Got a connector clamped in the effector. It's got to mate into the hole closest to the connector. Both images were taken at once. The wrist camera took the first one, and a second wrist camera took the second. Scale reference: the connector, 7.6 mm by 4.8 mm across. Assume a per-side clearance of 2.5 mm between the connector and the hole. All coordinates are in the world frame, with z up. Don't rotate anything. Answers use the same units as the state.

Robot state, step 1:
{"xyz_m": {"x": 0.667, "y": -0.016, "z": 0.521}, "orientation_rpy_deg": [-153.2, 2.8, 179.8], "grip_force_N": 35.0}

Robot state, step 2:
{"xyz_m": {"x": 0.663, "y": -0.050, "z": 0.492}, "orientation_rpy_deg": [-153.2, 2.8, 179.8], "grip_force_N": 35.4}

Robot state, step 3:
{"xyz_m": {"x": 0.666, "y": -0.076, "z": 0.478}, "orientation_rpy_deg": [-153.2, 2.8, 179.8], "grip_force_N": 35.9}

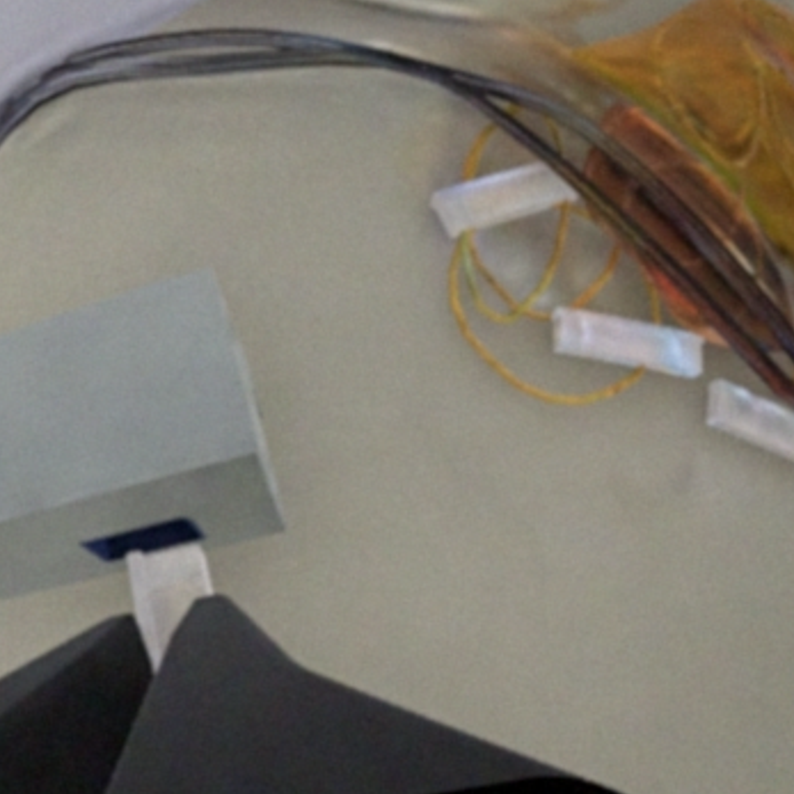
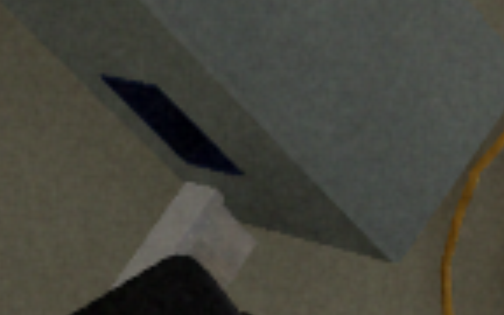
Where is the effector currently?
{"x": 0.666, "y": -0.076, "z": 0.478}
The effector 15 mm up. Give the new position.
{"x": 0.666, "y": -0.076, "z": 0.493}
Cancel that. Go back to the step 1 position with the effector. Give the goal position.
{"x": 0.667, "y": -0.016, "z": 0.521}
